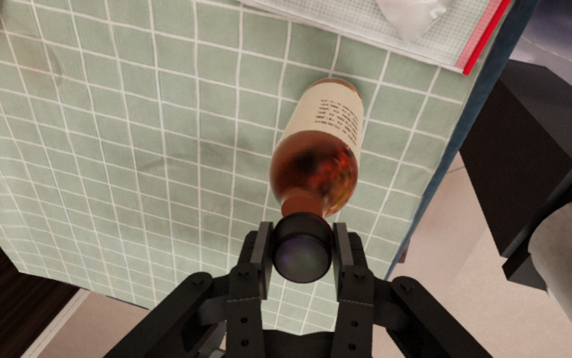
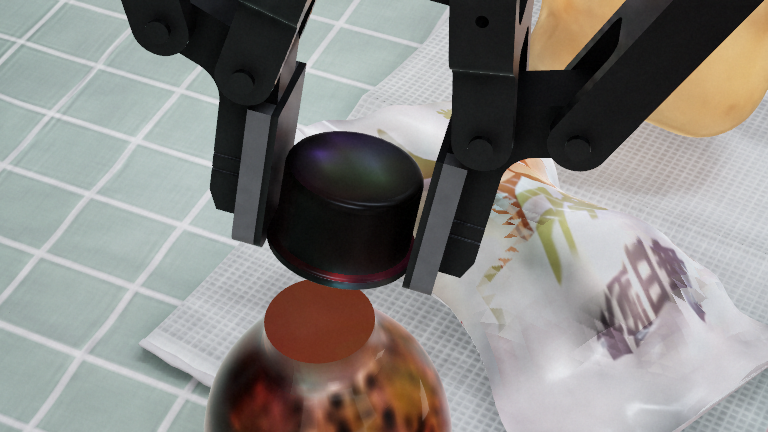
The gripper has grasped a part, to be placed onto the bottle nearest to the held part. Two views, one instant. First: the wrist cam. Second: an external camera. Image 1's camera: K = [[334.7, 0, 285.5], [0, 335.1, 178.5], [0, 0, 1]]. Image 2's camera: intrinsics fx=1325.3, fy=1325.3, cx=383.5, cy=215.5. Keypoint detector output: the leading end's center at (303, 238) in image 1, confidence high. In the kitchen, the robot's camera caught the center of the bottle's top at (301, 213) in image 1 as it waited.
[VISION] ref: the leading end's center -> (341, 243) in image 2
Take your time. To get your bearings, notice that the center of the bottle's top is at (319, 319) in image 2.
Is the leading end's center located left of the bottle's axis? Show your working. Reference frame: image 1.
Leading end at (303, 238), bottle at (301, 213)
Gap along the axis ≈ 24.5 mm
Pushed straight on, it lands at (310, 210)
Its miss has a component of 7.5 px right
Scale that way ≈ 1.62 px/mm
Offset = 7.5 / 1.62 = 4.6 mm
Answer: no

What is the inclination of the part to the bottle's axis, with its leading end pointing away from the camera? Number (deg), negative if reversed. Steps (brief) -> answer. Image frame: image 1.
If it were straight, the part would be seen about 46° from end-on
It's seen about 32° from end-on
Its rear end leans 46 - 32 = 14° towards the camera, so its leading end points away from the camera
Answer: 14

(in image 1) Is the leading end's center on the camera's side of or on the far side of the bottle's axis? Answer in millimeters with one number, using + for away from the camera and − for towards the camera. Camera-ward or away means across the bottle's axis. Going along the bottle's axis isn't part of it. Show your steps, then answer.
Image 1: leading end at (303, 238), bottle at (301, 213)
Image 2: leading end at (341, 243), bottle at (319, 319)
Let g be the gap along the axis, d the offset away from image 1's camera, and s the offset to the right in image 1
s ≈ 4.6 mm
In image 1 it looks 13.0 mm out along the axis: 0.66 g + 0.75 d - 0.01 s = 13.0
In image 2 it looks 16.6 mm out along the axis: 0.64 g - 0.66 d - 0.4 s = 16.6
Solving: g = 24.5 mm, d = -4.2 mm
Answer: -4.2
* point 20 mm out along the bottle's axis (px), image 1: (295, 235)
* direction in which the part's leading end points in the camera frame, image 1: [0.08, -0.37, 0.93]
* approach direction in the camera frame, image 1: [0.22, -0.56, 0.80]
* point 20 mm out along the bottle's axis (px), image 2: (315, 262)
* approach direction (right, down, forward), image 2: [0.02, 0.70, 0.72]
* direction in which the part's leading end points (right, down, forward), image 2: [-0.17, 0.81, 0.57]
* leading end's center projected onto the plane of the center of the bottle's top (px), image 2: (345, 313)

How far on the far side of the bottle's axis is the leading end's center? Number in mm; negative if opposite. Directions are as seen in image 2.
1.3
